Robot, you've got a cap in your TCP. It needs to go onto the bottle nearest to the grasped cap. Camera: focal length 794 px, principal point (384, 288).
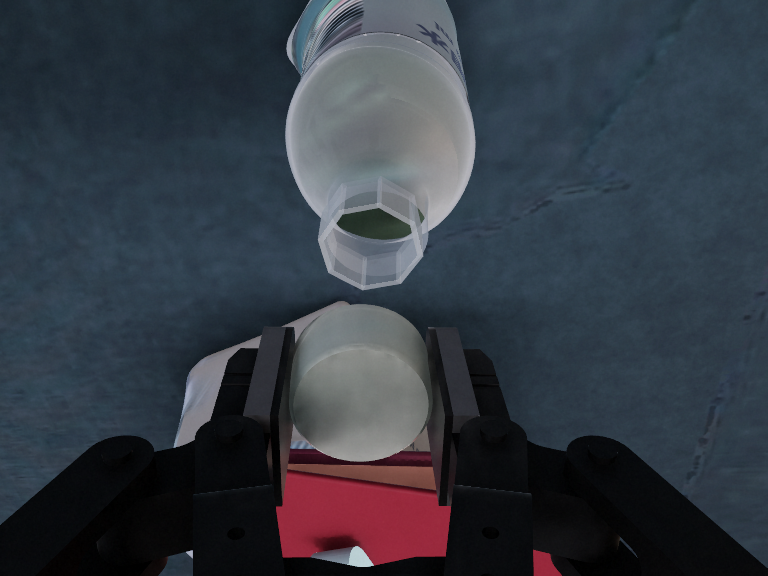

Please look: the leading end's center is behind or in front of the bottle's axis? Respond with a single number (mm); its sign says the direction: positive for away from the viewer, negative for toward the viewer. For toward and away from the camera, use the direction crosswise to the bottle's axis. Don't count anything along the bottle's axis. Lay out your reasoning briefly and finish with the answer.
Leading end at (360, 364), bottle at (370, 248)
Gap along the axis ≈ 26.6 mm
Pushed straight on, it lands at (364, 295)
Its miss has a component of 47.4 px away from the viewer
Scale that way ≈ 3.23 px/mm
Offset = 47.4 / 3.23 = 14.7 mm
Answer: 14.7
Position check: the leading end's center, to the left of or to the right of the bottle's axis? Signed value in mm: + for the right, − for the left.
-1.0
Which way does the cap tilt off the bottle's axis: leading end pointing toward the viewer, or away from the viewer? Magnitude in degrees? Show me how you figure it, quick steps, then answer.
If it were straight, the cap would be seen about 42° from end-on
It's seen about 32° from end-on
Its tail end leans 42 - 32 = 10° toward the viewer, so its leading end points away from the viewer
Answer: Away, 10°
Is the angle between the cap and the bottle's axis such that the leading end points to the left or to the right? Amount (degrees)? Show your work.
Leading end at (360, 364)
10 mm back along its center line: (360, 389)
If it were straight, that would be at (358, 395)
The difference has a component of 2.0 px to the right
At about 4.54 px/mm, that's 2.0 / 4.54 = 0.4 mm
Its tail end leans asin(0.4 / 10) = 2° that way, so its leading end points to the left
Answer: Left, 2°
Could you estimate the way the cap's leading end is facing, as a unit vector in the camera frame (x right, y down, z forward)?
[-0.04, -0.45, 0.89]
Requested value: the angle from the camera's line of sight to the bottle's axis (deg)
34°
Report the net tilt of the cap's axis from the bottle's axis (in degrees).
10°
